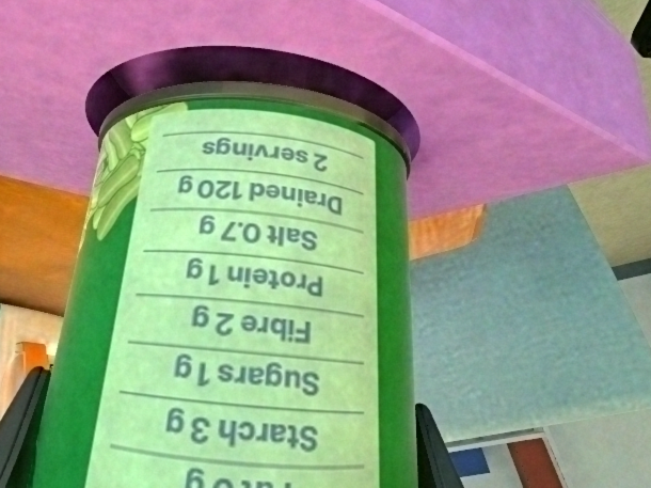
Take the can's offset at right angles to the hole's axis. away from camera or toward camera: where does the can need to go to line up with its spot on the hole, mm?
toward camera, 5.1 mm

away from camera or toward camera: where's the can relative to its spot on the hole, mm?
away from camera, 5.1 mm

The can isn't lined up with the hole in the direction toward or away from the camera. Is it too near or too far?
Too far

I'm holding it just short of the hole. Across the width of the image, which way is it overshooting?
To the right.

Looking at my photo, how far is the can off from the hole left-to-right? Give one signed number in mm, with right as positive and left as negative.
+1.1 mm

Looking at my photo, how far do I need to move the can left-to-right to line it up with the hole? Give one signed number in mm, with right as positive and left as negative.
-1.1 mm
